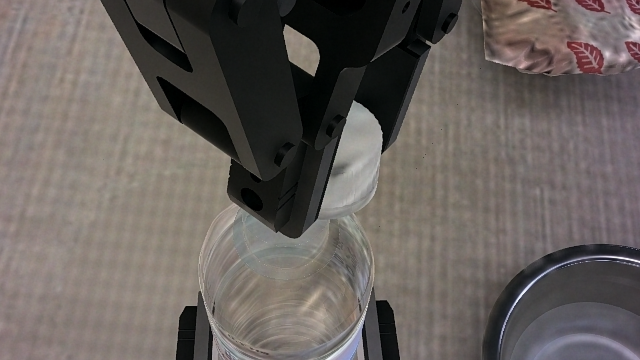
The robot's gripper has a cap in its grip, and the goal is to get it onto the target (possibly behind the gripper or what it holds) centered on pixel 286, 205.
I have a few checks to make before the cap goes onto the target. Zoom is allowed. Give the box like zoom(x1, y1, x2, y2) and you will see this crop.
zoom(180, 90, 420, 330)
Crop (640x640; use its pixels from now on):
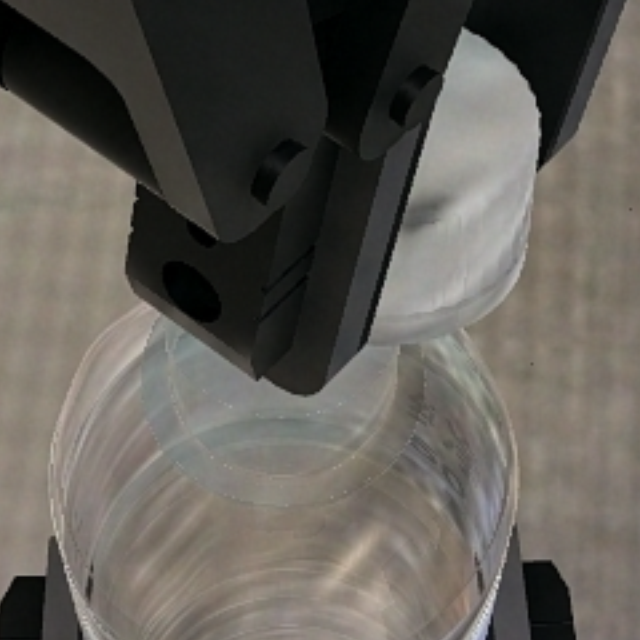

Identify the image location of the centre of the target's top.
(282, 309)

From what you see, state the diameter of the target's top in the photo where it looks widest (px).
241 px

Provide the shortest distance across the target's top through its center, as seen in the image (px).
214 px

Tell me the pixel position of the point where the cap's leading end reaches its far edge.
(371, 120)

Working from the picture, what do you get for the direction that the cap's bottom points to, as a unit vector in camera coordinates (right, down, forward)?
[-0.05, 0.69, 0.72]

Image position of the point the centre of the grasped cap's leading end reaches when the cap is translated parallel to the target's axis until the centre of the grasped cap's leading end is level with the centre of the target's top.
(363, 308)

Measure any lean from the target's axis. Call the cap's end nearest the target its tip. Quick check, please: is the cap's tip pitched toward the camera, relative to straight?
Yes

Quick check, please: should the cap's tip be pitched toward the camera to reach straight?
No

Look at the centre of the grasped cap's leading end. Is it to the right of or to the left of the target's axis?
right

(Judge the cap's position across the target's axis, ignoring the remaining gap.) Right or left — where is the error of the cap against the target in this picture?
Right

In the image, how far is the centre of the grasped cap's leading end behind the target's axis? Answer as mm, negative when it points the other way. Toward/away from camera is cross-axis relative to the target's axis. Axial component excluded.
0.5
